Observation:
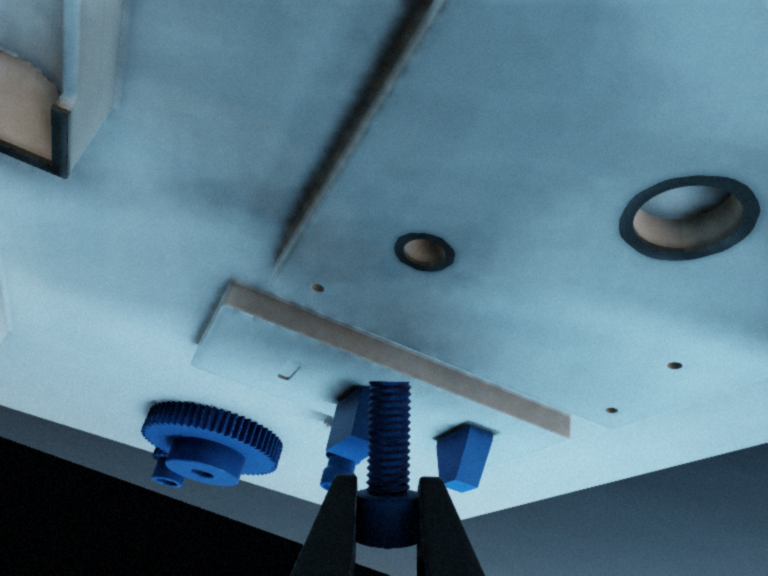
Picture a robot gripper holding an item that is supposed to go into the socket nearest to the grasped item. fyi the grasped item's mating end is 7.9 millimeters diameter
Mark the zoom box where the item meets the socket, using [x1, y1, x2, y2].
[200, 146, 630, 576]
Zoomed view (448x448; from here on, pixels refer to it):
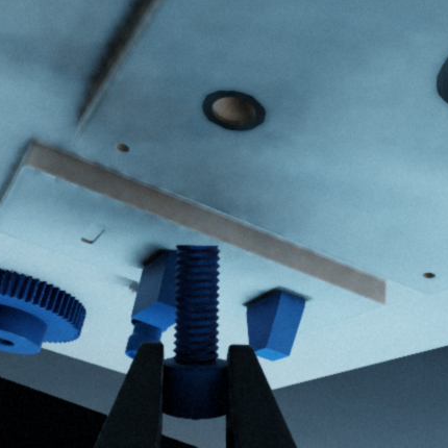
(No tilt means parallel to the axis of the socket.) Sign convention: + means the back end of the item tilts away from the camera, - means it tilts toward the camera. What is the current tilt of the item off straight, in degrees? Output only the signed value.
+25
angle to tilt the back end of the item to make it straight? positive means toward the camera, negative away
+25°
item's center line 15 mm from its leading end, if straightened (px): (181, 327)
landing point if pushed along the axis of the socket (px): (223, 116)
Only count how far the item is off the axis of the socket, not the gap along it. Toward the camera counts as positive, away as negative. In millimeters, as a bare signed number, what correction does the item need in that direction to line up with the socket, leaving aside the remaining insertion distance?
2.2
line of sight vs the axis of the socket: 53 degrees
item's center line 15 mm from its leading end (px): (196, 332)
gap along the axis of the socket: 29.2 mm
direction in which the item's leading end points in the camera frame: [0.02, -0.99, 0.15]
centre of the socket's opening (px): (233, 111)
